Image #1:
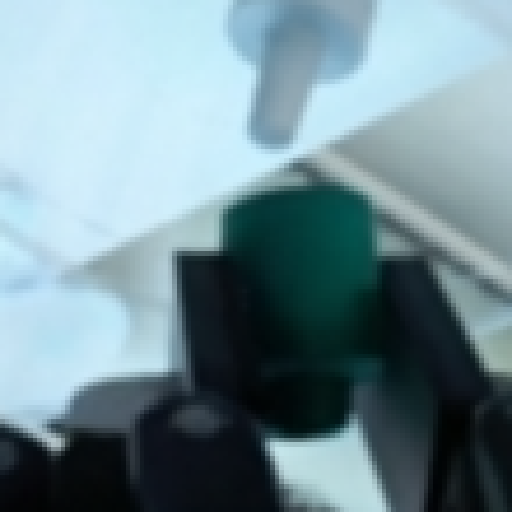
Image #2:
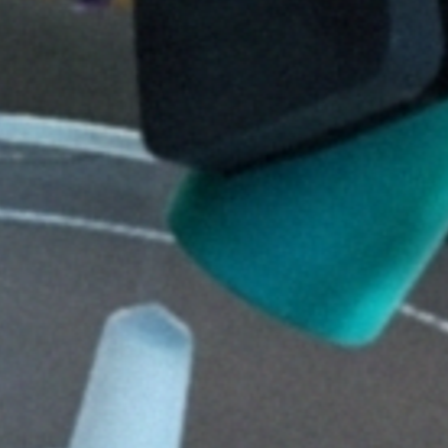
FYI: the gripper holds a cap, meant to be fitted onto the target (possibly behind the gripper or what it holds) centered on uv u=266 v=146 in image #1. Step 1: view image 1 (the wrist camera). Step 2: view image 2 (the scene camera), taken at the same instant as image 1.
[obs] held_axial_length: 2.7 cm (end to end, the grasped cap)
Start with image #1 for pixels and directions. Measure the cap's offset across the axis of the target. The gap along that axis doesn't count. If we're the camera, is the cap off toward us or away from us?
away from us
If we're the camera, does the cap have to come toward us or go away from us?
toward us
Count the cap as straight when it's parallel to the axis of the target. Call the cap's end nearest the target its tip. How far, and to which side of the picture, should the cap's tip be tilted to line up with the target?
16° to the right
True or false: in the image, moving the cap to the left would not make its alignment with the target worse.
True
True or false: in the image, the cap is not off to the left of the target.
True
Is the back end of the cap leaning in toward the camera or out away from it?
away
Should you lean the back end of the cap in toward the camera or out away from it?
toward
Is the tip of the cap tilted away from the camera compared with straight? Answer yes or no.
no
